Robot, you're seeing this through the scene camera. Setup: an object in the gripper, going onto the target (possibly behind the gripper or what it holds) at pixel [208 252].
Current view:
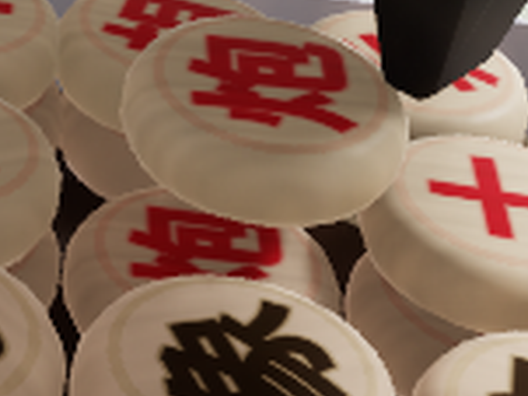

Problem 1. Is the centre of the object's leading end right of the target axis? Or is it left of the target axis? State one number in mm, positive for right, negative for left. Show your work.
Leading end at [257, 151], target at [208, 252]
Gap along the axis ≈ 10.2 mm
Pushed straight on, it lands at [238, 241]
Its miss has a component of 27.1 px right
Scale that way ≈ 10.51 px/mm
Offset = 27.1 / 10.51 = 2.6 mm
=> 2.6
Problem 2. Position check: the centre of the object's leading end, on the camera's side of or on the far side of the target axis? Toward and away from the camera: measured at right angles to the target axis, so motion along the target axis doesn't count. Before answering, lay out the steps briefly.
Leading end at [257, 151], target at [208, 252]
Gap along the axis ≈ 10.2 mm
Pushed straight on, it lands at [238, 241]
Its miss has a component of 17.9 px away from the camera
Scale that way ≈ 5.96 px/mm
Offset = 17.9 / 5.96 = 3.0 mm
=> Far side
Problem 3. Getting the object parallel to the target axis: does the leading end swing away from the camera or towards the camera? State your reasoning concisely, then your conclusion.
Leading end at [257, 151]
10 mm back along its center line: [274, 62]
If it were straight, that would be at [276, 59]
The difference has a component of 3.7 px towards the camera
At about 5.15 px/mm, that's 3.7 / 5.15 = 0.7 mm
Its top leans asin(0.7 / 10) = 4° that way, so its leading end points away from the camera
=> Towards
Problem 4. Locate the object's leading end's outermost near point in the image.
[241, 233]
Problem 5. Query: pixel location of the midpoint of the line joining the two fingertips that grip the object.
[434, 75]
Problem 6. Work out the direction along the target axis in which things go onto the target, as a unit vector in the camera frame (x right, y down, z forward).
[-0.15, 0.91, 0.39]
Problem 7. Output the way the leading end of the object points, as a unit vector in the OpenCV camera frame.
[-0.12, 0.88, 0.46]
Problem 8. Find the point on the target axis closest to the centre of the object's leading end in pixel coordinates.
[226, 162]
